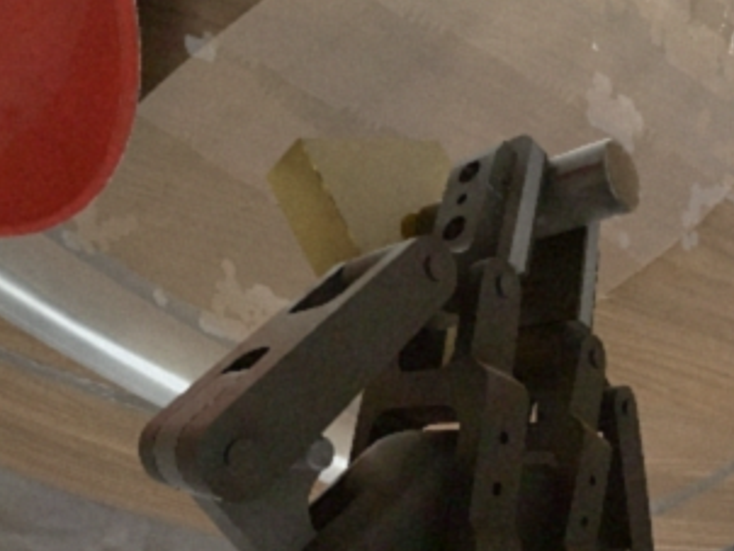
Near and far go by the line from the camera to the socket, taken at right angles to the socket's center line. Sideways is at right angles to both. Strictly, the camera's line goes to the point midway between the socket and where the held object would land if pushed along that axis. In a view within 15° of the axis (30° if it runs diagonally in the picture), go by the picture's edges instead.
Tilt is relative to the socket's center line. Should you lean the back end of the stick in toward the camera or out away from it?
away

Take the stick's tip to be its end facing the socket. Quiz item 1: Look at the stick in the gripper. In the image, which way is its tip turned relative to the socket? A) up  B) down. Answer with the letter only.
A

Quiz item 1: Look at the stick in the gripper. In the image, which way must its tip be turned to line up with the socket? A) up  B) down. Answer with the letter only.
B

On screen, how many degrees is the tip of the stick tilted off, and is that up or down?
15°, up
